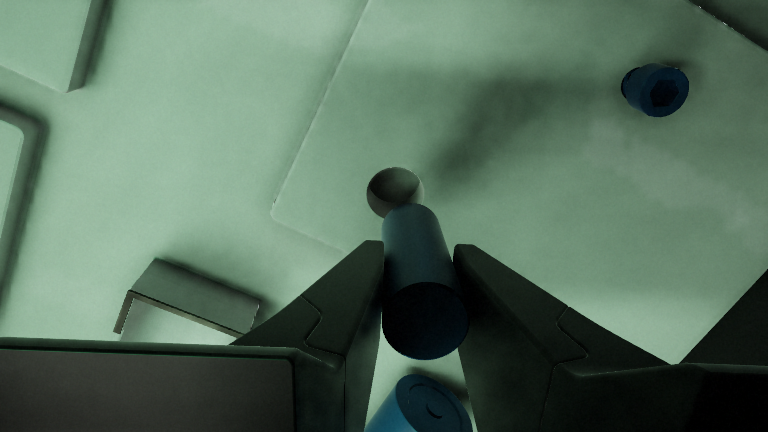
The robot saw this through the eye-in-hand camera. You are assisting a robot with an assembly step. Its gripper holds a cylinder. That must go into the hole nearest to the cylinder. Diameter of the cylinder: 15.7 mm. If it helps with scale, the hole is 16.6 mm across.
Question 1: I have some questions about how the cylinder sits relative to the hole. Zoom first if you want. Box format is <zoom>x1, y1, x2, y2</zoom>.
<zoom>240, 100, 570, 430</zoom>
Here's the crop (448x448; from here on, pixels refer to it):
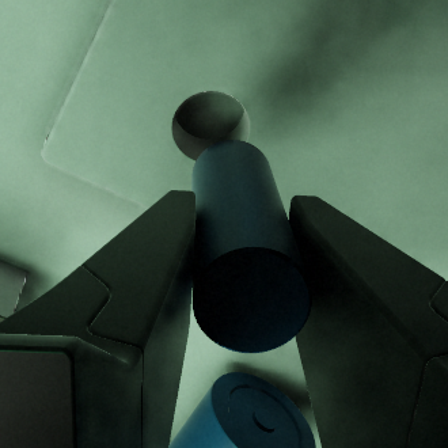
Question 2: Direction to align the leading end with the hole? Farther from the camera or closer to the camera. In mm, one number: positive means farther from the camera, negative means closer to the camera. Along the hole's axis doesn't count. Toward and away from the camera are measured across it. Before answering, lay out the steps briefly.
Leading end at (231, 177), hole at (210, 128)
Gap along the axis ≈ 17.1 mm
Pushed straight in, it lands at (226, 143)
Its miss has a component of 16.6 px farther from the camera
Scale that way ≈ 4.21 px/mm
Offset = 16.6 / 4.21 = 3.9 mm
Final answer: -3.9
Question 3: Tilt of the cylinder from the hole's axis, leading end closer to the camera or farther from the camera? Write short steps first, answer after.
If it were straight, the cylinder would be seen about 26° from end-on
It's seen about 20° from end-on
Its rear end leans 26 - 20 = 6° closer to the camera, so its leading end points farther from the camera
Final answer: Farther
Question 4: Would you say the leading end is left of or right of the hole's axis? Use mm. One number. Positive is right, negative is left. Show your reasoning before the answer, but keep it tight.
Leading end at (231, 177), hole at (210, 128)
Gap along the axis ≈ 17.1 mm
Pushed straight in, it lands at (226, 143)
Its miss has a component of 14.2 px right
Scale that way ≈ 4.57 px/mm
Offset = 14.2 / 4.57 = 3.1 mm
Final answer: 3.1
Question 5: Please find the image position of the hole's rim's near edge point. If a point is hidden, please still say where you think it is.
(206, 91)
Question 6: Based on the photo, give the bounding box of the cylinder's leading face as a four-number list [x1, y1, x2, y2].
[191, 138, 271, 213]
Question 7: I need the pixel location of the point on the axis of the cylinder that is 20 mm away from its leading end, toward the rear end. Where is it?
(238, 216)
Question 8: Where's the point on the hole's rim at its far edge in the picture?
(215, 163)
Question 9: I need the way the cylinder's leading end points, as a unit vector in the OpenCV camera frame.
[-0.01, -0.31, 0.95]
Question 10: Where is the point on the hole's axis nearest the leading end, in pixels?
(213, 160)
